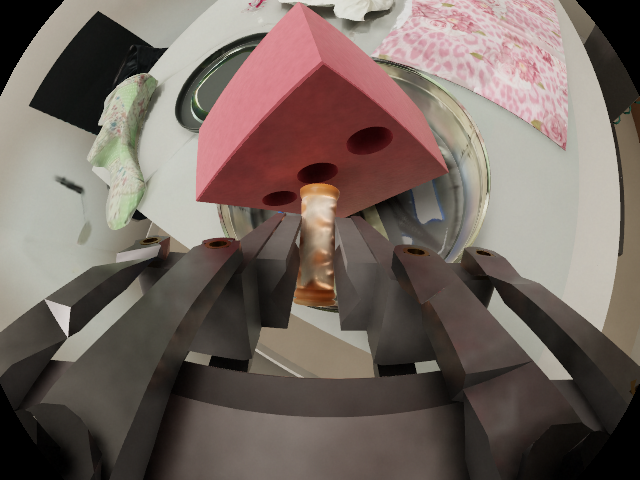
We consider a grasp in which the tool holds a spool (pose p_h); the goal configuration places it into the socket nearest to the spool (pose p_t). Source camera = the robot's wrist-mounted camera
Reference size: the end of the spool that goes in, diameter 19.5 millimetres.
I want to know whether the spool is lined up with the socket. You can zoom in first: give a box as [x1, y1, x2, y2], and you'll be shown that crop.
[190, 110, 440, 360]
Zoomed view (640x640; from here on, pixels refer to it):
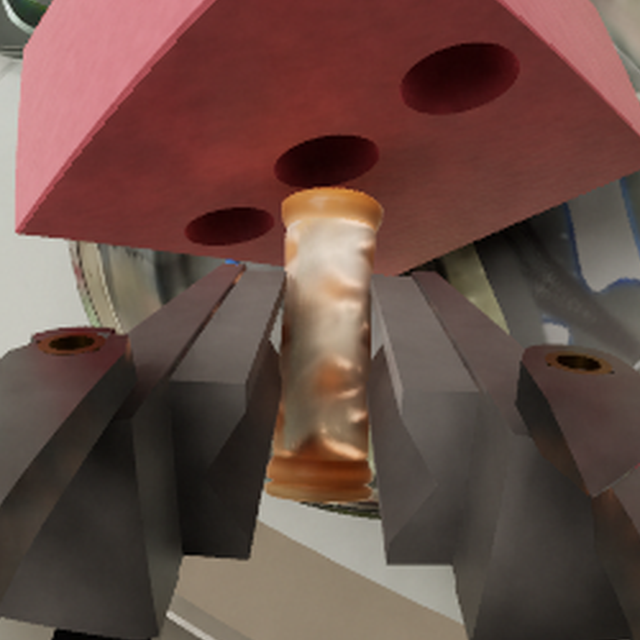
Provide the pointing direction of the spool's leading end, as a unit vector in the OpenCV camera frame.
[0.05, -0.99, 0.15]
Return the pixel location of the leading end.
[332, 205]
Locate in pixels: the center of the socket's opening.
[326, 163]
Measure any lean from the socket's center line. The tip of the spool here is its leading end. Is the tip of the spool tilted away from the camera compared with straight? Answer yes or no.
no
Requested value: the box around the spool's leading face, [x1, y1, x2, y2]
[282, 186, 382, 221]
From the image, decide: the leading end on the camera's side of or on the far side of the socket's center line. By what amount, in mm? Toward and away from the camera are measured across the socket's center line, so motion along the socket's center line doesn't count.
Far side, 6.5 mm
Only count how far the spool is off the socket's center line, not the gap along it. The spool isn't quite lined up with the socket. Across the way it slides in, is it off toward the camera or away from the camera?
away
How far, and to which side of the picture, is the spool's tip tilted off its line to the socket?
13° to the right
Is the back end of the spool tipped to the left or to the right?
left
